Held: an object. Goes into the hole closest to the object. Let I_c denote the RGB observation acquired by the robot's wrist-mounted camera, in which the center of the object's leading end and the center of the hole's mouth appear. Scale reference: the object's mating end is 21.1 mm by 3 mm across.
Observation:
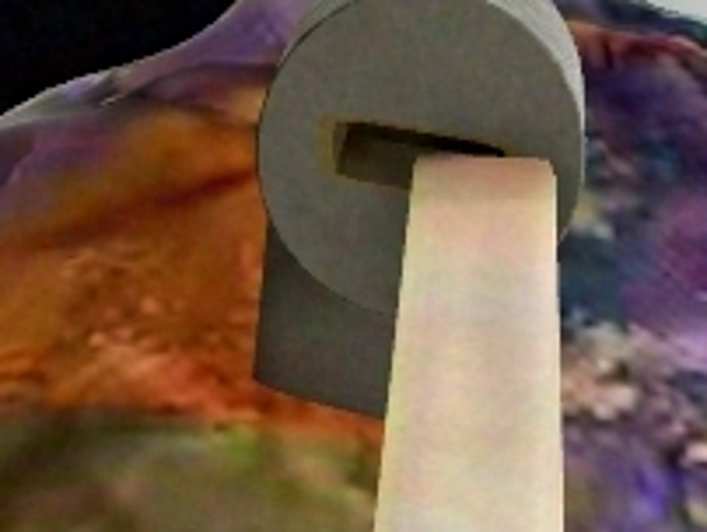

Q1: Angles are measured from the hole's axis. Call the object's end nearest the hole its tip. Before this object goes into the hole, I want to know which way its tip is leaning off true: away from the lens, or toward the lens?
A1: Toward the lens
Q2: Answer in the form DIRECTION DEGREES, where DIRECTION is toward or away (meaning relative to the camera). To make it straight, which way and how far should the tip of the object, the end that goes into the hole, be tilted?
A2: away 6
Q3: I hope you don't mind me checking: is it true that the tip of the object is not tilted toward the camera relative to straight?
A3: No
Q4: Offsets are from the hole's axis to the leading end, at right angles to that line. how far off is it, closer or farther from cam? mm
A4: closer, 1.6 mm
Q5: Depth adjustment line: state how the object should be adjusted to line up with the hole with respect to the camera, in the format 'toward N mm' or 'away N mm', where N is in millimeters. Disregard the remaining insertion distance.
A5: away 1.6 mm
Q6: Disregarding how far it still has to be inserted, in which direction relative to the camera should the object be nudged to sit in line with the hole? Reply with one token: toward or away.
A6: away
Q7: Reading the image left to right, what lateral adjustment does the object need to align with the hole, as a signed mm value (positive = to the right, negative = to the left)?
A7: -10.0 mm
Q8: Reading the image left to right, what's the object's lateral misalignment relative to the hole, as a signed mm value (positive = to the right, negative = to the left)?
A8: +10.0 mm
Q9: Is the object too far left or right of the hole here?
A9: right
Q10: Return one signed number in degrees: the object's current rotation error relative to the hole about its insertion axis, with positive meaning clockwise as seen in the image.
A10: -7
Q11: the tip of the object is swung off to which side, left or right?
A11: left
